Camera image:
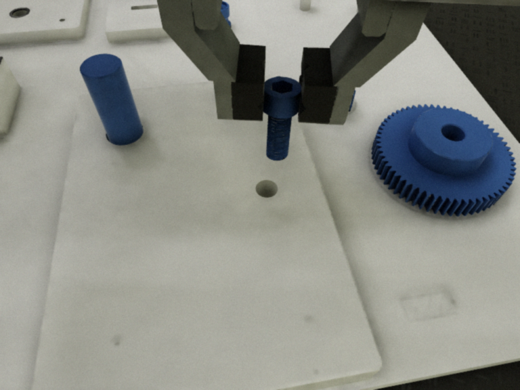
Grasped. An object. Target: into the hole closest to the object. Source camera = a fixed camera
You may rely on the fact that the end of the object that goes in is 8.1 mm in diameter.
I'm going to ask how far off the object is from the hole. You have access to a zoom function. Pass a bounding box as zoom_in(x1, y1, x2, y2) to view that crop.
zoom_in(170, 50, 340, 220)
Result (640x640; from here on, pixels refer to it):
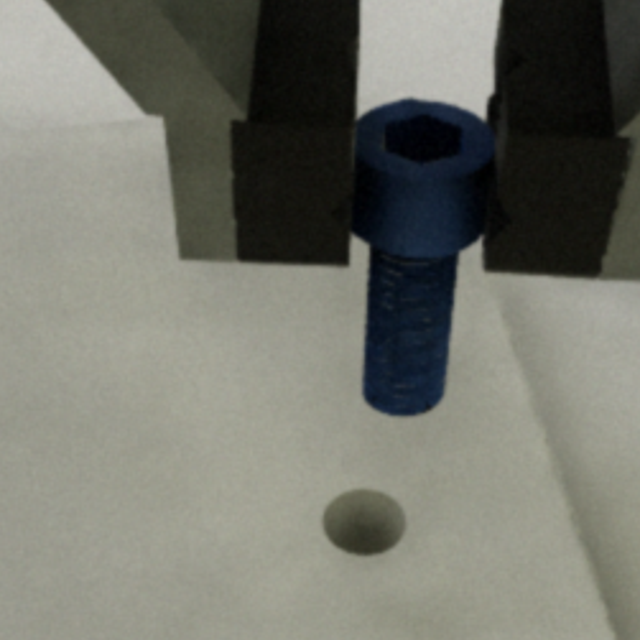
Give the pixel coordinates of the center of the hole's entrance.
[364, 521]
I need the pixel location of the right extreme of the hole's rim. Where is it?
[405, 523]
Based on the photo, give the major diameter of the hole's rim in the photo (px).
82 px
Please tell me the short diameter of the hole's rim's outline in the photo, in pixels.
65 px
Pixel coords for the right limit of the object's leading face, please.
[445, 392]
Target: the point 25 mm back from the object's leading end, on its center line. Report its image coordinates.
[420, 168]
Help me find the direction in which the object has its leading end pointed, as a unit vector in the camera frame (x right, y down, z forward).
[-0.03, 0.68, 0.73]
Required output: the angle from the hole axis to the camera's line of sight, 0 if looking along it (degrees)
37.7°
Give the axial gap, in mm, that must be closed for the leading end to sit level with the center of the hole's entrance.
21.0 mm
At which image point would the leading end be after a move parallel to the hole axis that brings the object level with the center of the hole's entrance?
[394, 520]
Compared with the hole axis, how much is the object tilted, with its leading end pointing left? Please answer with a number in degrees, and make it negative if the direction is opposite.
0.6
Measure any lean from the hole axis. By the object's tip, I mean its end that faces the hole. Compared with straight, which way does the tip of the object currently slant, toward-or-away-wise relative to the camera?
Toward the camera
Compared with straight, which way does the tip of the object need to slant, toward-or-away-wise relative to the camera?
Away from the camera
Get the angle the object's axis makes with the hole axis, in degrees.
6.2°
